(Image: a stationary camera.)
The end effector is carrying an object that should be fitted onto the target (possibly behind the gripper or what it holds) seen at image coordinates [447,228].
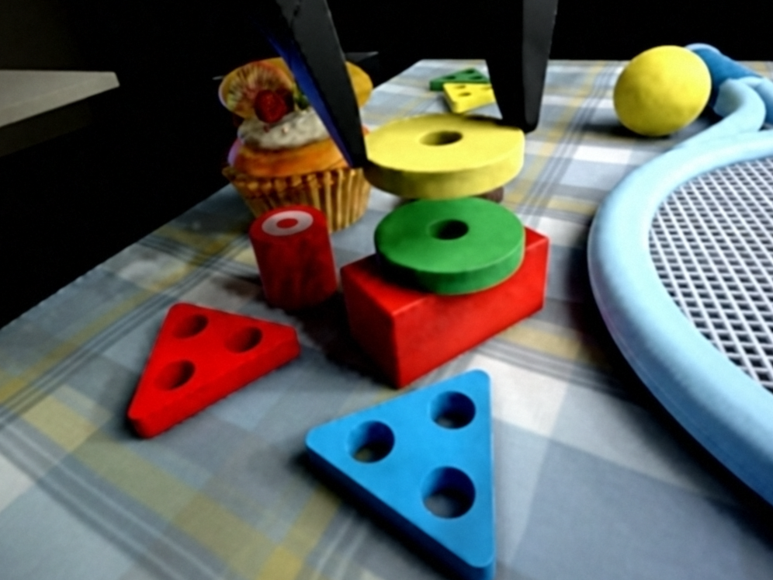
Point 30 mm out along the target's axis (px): (444, 129)
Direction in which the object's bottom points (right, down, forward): [0.10, 0.84, 0.54]
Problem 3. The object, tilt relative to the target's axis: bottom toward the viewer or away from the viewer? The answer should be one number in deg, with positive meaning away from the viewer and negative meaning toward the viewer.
0
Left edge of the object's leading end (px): (363, 169)
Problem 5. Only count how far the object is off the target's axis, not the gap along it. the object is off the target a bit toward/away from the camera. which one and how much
away, 3 mm
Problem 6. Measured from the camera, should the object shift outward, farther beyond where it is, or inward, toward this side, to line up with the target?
Inward
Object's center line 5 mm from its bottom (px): (440, 147)
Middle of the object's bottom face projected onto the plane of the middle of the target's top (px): (442, 223)
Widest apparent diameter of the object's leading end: 160 px
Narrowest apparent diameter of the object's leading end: 63 px
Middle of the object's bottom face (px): (440, 164)
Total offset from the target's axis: 3 mm
